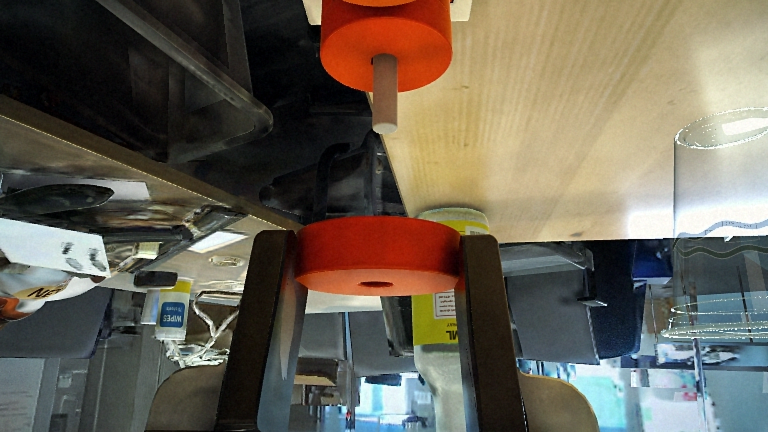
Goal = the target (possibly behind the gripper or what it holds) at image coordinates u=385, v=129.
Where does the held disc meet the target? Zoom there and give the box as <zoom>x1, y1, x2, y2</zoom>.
<zoom>230, 0, 580, 350</zoom>
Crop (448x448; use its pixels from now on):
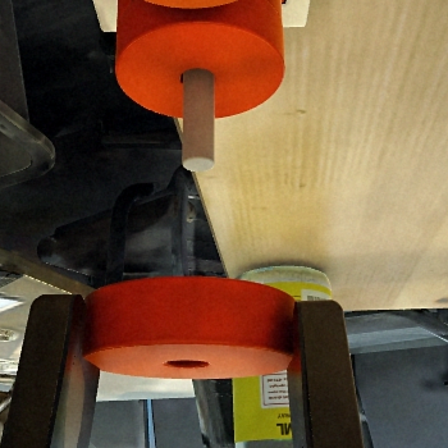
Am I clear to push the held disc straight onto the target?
No. Move the held disc 2 mm to the right and 15 mm away from the viewer. Then push it straight on.
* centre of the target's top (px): (198, 165)
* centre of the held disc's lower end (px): (190, 305)
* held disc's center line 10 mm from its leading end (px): (189, 363)
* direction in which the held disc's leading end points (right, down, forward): [0.01, -0.96, 0.29]
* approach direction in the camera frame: [0.00, -0.96, 0.28]
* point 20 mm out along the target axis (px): (198, 256)
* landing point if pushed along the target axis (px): (190, 129)
